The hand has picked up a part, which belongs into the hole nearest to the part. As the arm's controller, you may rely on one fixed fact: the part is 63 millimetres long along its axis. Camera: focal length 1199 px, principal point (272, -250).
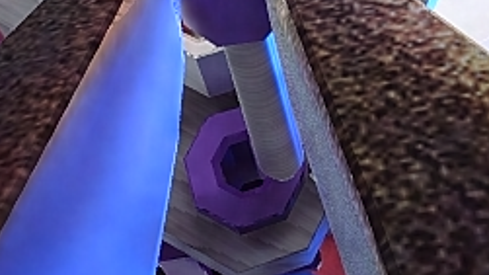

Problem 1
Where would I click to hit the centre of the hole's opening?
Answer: (244, 163)
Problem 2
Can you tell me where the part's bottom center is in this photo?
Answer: (283, 168)
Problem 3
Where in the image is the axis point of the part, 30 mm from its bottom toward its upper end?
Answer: (252, 53)
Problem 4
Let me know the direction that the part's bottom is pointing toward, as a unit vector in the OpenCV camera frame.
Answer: [0.14, 0.74, 0.66]
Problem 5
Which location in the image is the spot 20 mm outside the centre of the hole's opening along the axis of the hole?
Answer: (231, 122)
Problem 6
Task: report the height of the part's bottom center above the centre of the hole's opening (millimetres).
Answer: 6.9 mm
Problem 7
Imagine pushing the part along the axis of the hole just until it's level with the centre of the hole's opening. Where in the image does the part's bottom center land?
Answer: (286, 181)
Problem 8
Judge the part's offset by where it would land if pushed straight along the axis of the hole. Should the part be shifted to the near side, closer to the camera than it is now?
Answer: No
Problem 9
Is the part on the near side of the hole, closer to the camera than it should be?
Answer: Yes
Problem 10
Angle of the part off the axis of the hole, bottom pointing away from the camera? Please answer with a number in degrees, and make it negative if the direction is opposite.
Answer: -14
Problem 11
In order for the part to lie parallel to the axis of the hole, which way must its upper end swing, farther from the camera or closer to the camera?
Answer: closer
